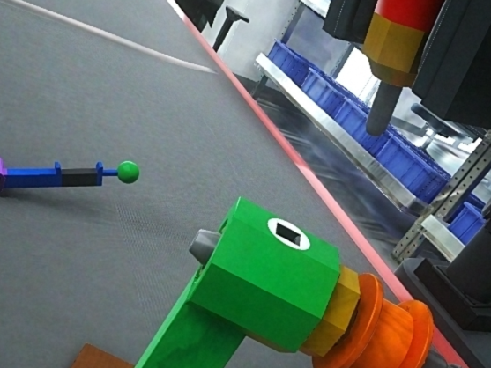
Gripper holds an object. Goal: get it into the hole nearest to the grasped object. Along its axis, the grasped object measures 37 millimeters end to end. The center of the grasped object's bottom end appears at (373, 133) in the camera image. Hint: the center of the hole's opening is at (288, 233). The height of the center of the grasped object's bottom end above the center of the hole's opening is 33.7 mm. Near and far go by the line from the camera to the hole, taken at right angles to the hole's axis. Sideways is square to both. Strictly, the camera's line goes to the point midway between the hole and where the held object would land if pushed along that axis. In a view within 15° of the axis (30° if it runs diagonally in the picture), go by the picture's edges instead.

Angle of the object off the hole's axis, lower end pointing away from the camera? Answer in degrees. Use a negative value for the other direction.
10.9
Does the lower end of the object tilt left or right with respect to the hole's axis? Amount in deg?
13.2 degrees right
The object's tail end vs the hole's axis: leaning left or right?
left
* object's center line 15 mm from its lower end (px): (397, 70)
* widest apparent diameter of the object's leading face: 20 px
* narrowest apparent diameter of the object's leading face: 7 px
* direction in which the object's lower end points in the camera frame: [-0.18, 0.78, 0.61]
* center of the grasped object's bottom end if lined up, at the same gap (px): (360, 124)
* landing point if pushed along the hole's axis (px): (298, 243)
